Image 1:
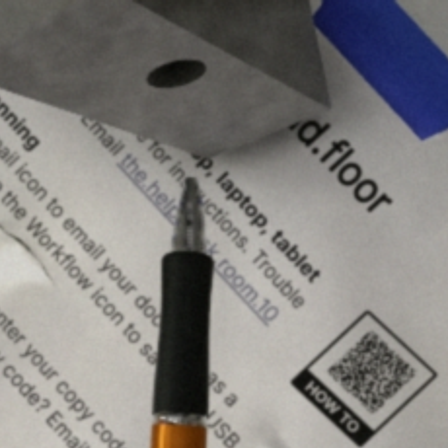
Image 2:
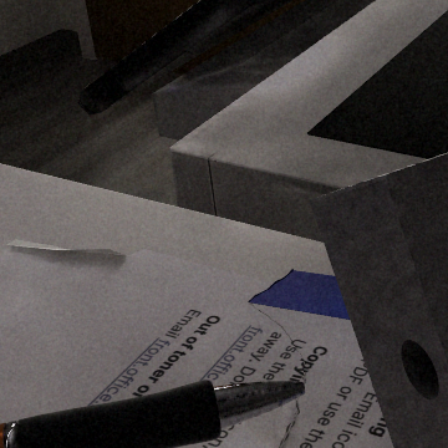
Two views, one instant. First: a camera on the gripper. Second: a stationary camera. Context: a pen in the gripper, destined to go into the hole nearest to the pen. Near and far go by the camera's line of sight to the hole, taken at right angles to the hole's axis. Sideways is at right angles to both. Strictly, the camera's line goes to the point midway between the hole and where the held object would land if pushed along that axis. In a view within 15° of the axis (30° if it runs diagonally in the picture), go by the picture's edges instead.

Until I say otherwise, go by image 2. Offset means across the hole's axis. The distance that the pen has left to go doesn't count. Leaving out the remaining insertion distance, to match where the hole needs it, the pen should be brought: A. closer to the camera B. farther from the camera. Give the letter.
B
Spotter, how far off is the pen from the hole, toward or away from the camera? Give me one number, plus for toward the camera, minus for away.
+5.1 mm
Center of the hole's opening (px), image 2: (419, 369)
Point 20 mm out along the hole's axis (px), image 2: (343, 406)
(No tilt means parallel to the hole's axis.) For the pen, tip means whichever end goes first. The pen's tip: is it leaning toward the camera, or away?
toward
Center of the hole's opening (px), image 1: (176, 74)
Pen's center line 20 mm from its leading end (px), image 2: (205, 410)
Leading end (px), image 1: (192, 178)
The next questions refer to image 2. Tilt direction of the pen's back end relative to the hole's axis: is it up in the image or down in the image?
Up
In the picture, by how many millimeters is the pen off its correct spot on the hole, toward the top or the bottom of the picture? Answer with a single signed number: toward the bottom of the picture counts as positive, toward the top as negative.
-7.0 mm
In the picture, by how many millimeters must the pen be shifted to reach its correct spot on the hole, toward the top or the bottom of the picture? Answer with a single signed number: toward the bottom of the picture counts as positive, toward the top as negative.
+7.0 mm
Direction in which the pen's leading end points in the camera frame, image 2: [0.94, -0.15, 0.32]
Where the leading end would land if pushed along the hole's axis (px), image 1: (168, 59)
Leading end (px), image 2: (303, 387)
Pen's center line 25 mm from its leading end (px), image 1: (186, 288)
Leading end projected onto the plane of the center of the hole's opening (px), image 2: (415, 336)
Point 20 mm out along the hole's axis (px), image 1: (192, 155)
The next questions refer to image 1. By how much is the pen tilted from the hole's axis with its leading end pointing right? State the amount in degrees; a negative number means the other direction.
13
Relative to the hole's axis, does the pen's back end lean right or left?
Left
